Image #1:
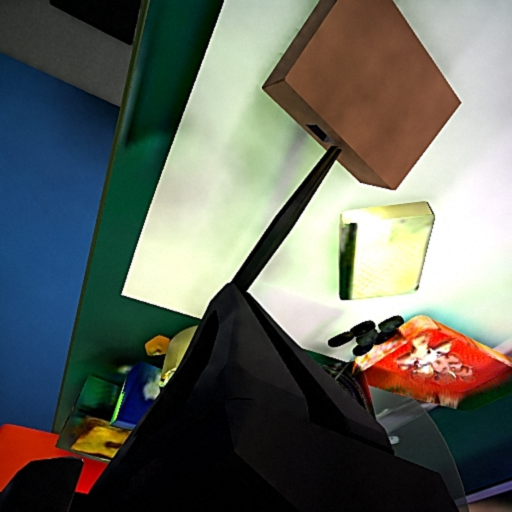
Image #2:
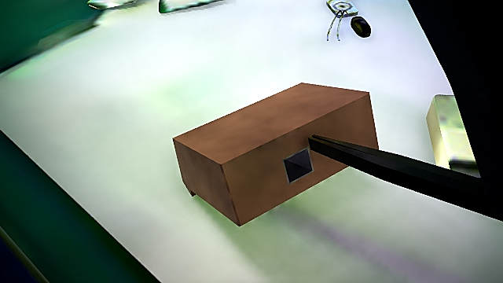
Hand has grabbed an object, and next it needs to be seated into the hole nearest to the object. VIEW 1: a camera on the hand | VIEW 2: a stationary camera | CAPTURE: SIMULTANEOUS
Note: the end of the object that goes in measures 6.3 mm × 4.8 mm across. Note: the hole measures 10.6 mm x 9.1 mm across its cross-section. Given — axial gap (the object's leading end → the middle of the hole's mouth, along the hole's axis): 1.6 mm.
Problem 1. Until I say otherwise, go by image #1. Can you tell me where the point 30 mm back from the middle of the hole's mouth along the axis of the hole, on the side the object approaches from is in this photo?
(277, 193)
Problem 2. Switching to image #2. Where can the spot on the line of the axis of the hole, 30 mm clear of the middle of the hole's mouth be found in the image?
(356, 189)
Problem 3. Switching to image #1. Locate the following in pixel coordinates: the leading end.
(336, 147)
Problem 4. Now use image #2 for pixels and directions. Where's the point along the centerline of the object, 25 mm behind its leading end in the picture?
(361, 158)
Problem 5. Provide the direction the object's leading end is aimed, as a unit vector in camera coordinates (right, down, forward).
[-0.50, -0.20, 0.84]
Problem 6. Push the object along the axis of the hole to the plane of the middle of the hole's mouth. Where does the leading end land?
(309, 141)
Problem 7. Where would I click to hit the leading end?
(312, 142)
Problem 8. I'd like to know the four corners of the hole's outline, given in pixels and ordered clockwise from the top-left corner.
(283, 160), (307, 148), (312, 170), (289, 183)
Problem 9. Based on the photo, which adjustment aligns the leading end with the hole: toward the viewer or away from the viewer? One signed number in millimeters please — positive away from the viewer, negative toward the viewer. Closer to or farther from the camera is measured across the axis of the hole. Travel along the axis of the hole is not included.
-0.8
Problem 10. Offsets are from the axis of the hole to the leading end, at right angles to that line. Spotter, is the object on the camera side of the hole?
No
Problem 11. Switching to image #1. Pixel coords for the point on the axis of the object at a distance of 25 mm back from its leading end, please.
(300, 198)
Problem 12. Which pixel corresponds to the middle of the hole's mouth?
(319, 133)
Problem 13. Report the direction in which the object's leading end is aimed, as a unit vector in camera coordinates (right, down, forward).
[0.57, -0.81, -0.12]
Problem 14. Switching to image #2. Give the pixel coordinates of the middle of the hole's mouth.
(298, 165)
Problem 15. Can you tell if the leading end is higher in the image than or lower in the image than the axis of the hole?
Higher
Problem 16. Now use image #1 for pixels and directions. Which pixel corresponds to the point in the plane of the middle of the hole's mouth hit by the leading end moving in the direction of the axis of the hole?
(339, 144)
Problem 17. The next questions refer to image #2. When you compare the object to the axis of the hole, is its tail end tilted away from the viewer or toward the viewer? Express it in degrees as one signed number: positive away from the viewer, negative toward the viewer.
1
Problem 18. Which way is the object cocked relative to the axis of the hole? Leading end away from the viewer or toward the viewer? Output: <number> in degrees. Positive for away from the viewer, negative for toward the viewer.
-1
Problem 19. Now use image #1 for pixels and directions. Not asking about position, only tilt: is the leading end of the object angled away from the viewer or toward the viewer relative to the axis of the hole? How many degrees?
1 degree toward
